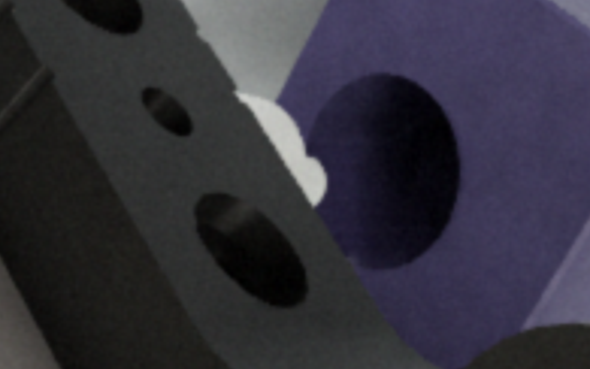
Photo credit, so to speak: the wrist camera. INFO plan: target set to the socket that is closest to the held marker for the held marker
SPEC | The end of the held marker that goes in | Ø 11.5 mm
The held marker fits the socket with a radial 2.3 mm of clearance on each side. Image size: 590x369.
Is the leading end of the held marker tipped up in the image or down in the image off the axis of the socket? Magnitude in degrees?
Down, 4°
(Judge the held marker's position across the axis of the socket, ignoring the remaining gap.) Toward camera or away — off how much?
3.6 mm toward the camera.
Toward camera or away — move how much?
3.6 mm away from the camera.
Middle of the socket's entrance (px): [378, 171]
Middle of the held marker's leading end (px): [321, 185]
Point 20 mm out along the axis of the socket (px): [213, 166]
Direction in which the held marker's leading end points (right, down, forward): [0.63, 0.09, 0.77]
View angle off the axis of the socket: 37°
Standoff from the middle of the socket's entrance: 11.8 mm
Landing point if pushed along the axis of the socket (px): [413, 187]
